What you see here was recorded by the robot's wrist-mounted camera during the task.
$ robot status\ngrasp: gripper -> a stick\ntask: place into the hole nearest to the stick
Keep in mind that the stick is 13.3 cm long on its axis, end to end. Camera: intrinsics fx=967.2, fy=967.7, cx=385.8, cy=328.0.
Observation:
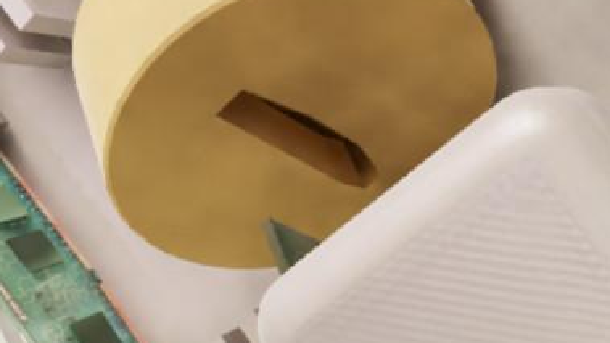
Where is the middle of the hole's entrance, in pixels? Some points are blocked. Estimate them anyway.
(311, 142)

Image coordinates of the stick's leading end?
(329, 249)

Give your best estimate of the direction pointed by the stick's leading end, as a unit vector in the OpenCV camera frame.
[-0.36, -0.81, 0.47]

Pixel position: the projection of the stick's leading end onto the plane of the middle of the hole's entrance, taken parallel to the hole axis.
(295, 169)

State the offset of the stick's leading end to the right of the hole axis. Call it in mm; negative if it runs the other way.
-4

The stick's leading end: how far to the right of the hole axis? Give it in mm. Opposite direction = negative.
-4

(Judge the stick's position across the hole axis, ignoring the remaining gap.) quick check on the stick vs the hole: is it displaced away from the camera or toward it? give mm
away from the camera, 5 mm

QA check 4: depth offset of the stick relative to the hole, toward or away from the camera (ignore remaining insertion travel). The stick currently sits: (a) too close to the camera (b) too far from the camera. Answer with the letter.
b
